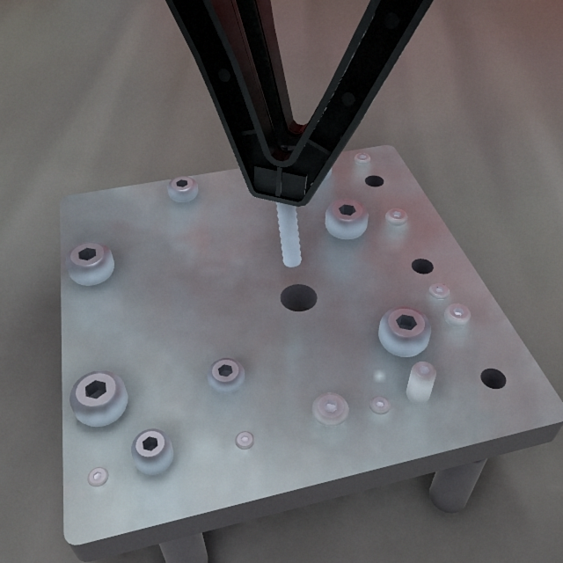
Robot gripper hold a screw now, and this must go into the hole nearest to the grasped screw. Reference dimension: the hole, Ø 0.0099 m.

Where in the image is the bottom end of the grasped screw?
(292, 262)
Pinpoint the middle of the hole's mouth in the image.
(298, 297)
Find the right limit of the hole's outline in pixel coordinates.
(317, 297)
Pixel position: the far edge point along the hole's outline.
(298, 284)
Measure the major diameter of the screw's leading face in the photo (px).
19 px
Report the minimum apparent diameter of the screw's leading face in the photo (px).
10 px
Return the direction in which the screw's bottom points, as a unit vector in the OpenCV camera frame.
[0.10, 0.82, 0.57]
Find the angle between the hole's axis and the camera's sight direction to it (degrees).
42°
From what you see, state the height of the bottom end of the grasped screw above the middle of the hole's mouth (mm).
8 mm
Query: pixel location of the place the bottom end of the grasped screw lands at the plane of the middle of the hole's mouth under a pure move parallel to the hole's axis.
(292, 284)
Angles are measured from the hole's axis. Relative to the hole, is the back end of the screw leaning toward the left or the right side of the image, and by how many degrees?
Toward the left side, 6 degrees
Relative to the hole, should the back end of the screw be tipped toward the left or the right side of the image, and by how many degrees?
Toward the right side, 6 degrees
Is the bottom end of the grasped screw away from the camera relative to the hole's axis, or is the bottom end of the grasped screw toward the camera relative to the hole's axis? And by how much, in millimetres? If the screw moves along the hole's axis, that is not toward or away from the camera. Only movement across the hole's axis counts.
away, 5 mm
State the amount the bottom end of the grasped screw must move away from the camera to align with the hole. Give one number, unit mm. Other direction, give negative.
-5
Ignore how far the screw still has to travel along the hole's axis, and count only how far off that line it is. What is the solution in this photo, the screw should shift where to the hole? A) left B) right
B
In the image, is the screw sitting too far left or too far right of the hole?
Left
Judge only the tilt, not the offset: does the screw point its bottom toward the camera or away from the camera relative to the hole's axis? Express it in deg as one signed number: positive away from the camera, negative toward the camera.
-11
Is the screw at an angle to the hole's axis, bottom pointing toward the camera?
yes
